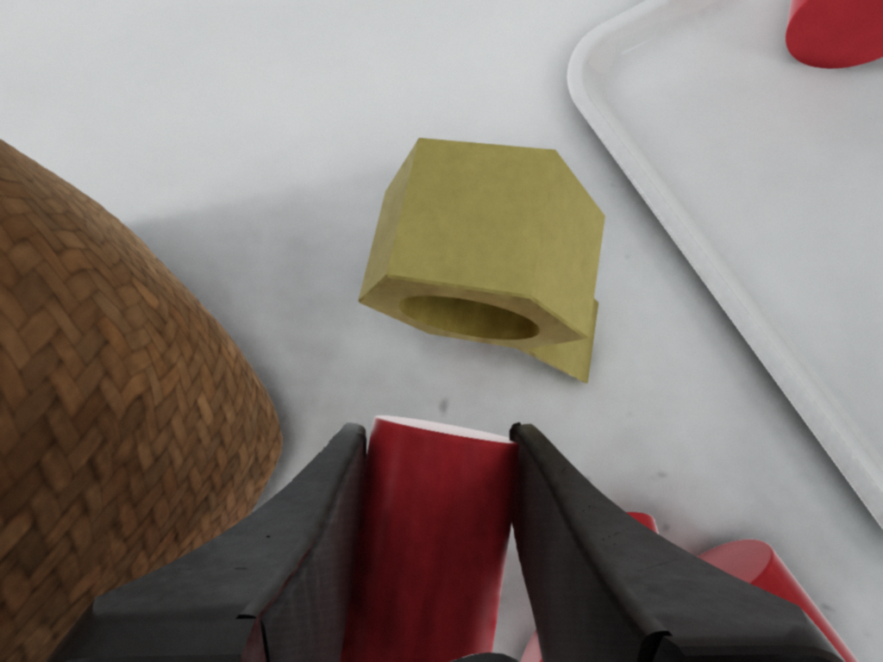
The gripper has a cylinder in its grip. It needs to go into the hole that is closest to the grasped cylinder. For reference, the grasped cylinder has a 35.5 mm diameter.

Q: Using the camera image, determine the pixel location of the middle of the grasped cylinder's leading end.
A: (448, 428)

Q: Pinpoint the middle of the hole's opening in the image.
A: (467, 320)

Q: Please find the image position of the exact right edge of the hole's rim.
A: (538, 333)

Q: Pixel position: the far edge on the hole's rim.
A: (464, 334)

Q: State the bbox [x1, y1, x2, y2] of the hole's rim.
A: [397, 295, 539, 339]

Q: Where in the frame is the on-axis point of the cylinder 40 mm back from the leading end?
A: (417, 606)

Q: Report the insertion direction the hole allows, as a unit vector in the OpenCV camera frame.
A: [0.20, -0.96, 0.21]

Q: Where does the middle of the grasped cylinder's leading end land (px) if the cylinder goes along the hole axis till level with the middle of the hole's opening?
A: (470, 314)

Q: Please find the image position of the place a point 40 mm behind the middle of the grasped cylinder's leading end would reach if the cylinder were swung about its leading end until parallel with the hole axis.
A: (413, 610)

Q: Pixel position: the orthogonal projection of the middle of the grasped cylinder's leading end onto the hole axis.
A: (446, 428)

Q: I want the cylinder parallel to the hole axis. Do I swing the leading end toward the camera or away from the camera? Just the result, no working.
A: Away

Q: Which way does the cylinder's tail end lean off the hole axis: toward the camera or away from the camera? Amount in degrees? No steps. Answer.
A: Away, 4°

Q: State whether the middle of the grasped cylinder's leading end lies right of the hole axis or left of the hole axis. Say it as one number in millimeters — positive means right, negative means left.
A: 0.5

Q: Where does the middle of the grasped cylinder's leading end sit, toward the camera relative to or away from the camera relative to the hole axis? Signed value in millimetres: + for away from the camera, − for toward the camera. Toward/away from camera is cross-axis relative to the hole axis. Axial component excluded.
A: -7.0

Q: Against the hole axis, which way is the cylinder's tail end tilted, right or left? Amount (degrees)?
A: Right, 1°
